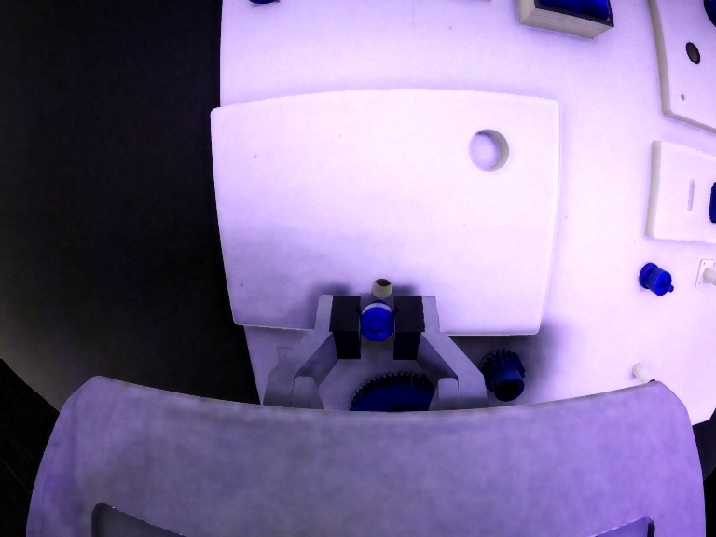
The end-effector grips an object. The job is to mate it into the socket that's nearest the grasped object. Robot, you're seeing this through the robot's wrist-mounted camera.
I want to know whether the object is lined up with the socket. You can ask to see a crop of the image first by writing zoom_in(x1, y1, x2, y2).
zoom_in(300, 230, 430, 360)
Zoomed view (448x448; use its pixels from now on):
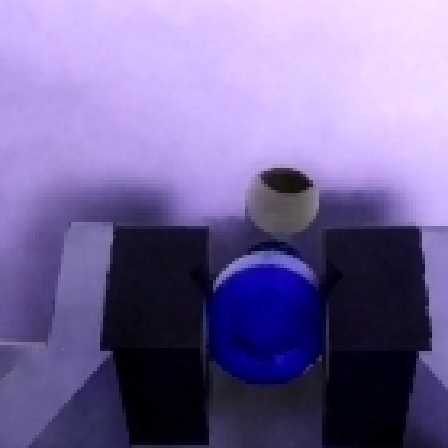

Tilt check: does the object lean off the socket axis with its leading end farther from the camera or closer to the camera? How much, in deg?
15 degrees farther

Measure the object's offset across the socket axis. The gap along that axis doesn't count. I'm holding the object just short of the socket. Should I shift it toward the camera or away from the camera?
I should shift it toward the camera.

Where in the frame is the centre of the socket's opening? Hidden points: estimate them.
(281, 202)

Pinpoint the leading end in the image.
(273, 272)

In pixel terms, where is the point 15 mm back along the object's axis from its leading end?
(270, 296)

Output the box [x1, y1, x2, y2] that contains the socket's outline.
[246, 168, 317, 234]

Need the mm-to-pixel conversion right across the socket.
8.0

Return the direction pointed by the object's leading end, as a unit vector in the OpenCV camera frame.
[0.08, -0.07, 0.99]

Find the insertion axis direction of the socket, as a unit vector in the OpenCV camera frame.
[0.13, -0.32, 0.94]

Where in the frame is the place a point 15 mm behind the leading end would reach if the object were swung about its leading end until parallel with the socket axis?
(263, 328)

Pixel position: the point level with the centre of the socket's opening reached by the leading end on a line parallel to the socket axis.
(274, 265)

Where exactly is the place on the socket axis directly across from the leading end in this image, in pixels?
(280, 208)
